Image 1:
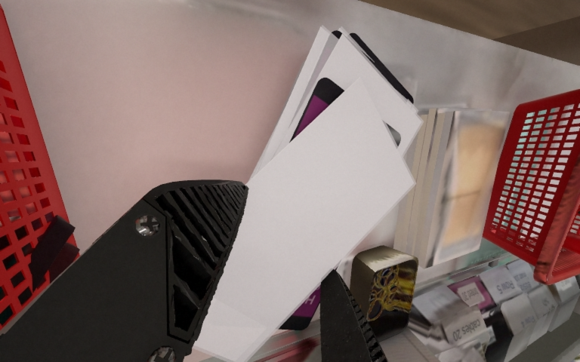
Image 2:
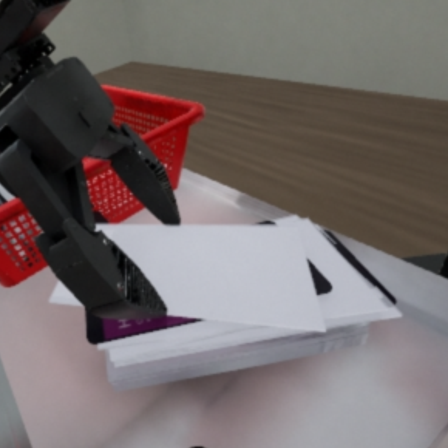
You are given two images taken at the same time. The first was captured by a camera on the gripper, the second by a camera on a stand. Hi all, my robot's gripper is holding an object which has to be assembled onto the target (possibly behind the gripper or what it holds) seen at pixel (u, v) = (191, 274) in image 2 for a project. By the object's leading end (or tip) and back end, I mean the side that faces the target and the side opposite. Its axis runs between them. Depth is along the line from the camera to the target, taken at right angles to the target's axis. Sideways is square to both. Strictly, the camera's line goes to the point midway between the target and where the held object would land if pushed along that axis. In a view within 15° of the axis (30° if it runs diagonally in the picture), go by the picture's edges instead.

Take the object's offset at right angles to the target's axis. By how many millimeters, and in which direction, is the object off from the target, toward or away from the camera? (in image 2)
8 mm away from the camera
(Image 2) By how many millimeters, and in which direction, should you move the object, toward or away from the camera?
8 mm toward the camera
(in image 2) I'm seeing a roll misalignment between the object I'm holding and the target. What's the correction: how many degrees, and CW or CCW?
22.3° CCW
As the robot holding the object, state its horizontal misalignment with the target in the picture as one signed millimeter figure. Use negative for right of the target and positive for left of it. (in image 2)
+11 mm
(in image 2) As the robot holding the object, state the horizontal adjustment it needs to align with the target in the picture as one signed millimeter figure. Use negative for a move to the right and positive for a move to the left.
-11 mm
